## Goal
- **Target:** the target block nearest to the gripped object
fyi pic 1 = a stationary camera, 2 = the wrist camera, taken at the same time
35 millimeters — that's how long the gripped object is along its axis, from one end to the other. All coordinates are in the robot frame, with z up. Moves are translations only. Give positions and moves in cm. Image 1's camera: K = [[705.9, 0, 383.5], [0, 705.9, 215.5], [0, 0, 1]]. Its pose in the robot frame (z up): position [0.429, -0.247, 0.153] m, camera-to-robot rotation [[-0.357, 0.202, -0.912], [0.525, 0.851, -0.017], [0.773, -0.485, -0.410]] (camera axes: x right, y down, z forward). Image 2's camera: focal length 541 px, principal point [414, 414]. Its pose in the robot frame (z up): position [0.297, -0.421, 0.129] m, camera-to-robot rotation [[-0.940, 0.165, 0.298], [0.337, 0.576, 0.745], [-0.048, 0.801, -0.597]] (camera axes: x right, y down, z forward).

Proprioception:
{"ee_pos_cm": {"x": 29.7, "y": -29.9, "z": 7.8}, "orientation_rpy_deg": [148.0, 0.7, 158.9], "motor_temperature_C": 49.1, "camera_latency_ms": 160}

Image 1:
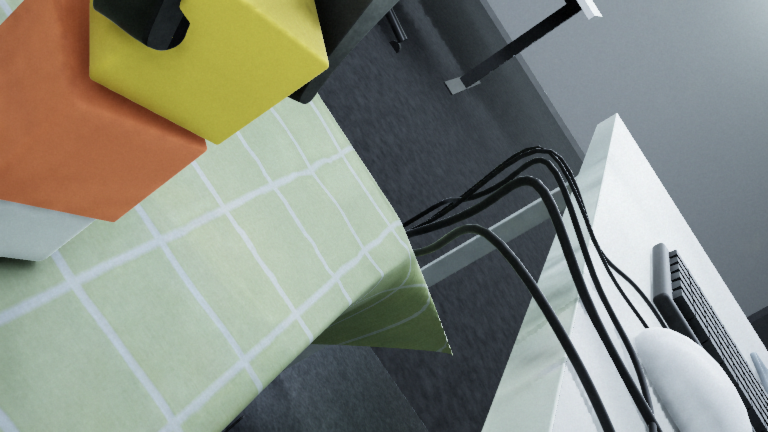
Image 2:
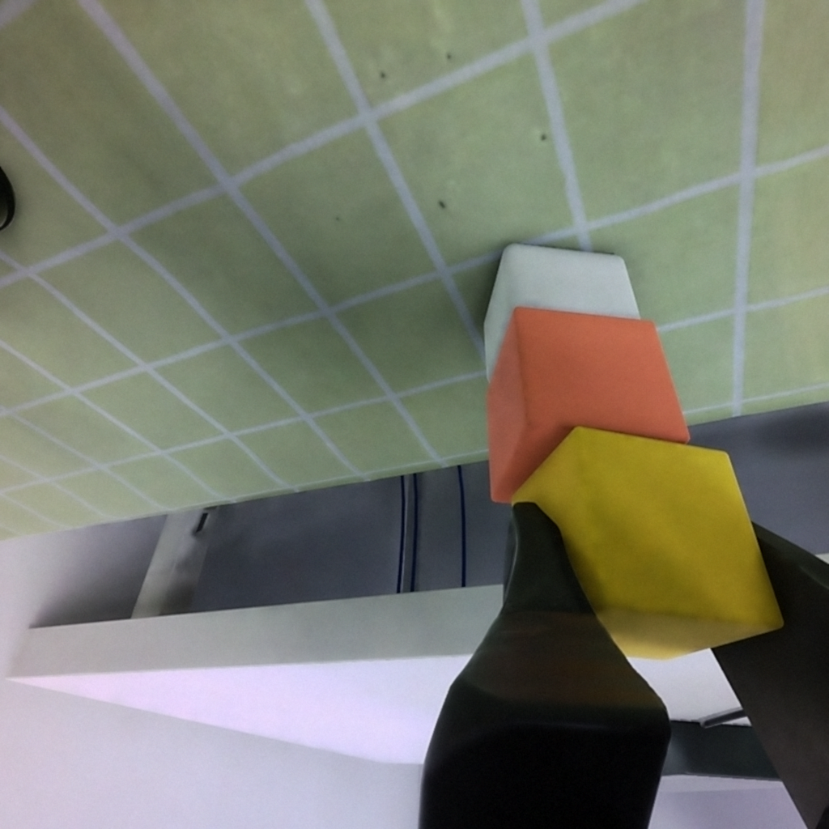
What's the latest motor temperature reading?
49.1 C
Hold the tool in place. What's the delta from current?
{"x": 0.0, "y": 0.0, "z": 0.0}
